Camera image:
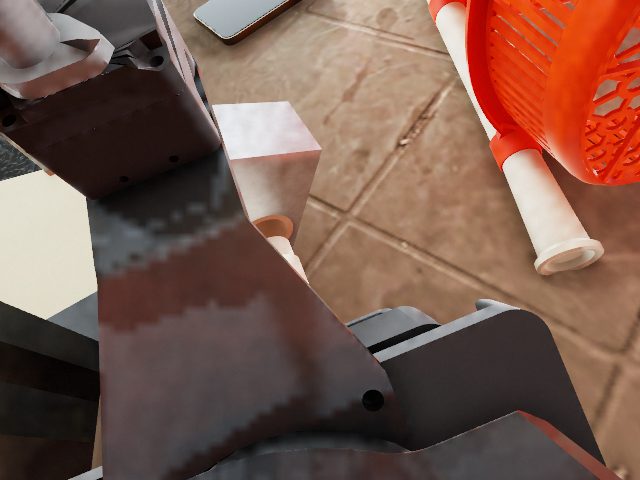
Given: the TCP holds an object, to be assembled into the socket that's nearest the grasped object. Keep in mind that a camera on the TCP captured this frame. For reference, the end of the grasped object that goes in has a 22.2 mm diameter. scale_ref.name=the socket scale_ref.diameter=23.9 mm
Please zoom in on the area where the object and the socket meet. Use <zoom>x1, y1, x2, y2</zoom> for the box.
<zoom>230, 200, 330, 300</zoom>
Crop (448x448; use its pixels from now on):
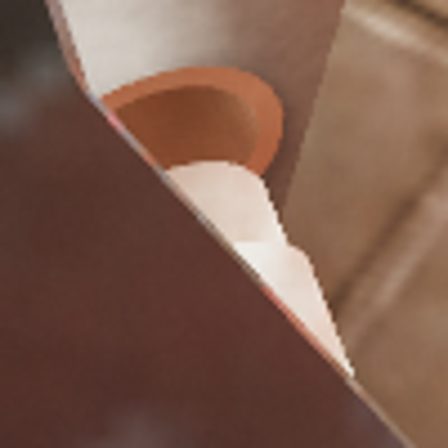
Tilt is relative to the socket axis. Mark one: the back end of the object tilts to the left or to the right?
left
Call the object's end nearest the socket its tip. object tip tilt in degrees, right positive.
6.7
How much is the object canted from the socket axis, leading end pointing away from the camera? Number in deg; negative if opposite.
-7.0
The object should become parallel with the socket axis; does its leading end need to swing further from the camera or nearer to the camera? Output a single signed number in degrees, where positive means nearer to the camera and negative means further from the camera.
-7.0
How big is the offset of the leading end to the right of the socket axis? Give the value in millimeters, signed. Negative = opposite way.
0
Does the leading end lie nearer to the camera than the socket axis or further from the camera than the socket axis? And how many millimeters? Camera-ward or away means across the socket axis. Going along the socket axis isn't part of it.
nearer, 3 mm
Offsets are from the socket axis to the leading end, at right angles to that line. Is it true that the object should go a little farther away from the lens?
Yes
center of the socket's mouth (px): [155, 165]
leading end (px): [174, 209]
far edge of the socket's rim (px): [182, 220]
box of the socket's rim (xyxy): [47, 86, 258, 238]
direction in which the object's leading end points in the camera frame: [-0.35, -0.84, 0.42]
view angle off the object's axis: 63.7°
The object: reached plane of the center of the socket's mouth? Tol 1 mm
no
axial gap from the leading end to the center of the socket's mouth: 8 mm
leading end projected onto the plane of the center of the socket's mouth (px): [145, 152]
